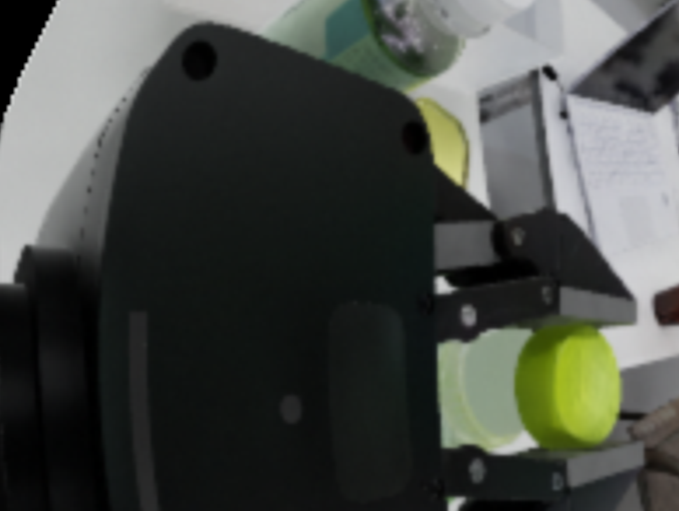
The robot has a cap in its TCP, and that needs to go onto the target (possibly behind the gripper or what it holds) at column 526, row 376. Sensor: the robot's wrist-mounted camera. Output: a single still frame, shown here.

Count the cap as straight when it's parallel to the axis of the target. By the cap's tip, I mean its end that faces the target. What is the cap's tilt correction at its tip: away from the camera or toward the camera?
The tip needs 7° toward the camera.
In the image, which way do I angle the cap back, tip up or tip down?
Tip down
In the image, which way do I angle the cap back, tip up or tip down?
Tip down
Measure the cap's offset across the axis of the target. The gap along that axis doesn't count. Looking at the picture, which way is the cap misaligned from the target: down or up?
Down
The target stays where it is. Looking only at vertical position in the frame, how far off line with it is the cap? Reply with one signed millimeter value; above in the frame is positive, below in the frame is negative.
-4.5 mm
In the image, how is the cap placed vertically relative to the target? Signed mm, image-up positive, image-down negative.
-4.5 mm
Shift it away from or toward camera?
Toward
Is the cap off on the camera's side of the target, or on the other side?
the other side
